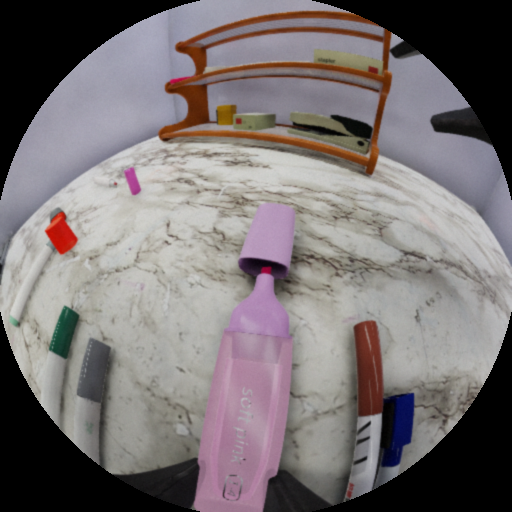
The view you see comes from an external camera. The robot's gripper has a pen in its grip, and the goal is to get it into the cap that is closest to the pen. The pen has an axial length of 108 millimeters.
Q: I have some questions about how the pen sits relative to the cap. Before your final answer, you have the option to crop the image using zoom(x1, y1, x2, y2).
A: zoom(210, 230, 320, 340)
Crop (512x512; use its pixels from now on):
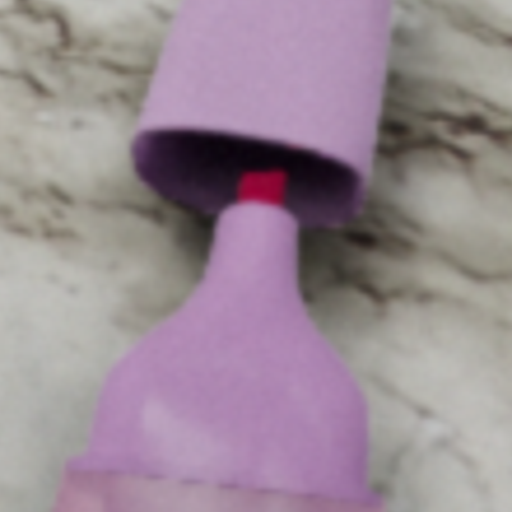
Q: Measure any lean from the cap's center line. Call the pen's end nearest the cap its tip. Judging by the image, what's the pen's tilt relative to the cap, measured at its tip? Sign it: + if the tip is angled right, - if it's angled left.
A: -5°
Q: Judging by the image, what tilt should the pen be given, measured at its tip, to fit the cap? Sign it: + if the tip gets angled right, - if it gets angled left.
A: 5°
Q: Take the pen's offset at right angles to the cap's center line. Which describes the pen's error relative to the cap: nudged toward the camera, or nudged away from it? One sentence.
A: It's nudged toward the camera.
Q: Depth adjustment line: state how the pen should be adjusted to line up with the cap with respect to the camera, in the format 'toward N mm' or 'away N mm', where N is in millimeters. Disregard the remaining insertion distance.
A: away 4 mm
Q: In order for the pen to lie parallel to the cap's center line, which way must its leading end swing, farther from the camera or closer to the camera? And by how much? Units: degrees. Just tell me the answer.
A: farther, 1°
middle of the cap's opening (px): [246, 180]
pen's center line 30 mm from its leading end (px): [224, 487]
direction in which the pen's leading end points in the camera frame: [0.13, -0.79, 0.60]
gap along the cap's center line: 1 mm
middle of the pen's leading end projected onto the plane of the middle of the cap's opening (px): [266, 160]
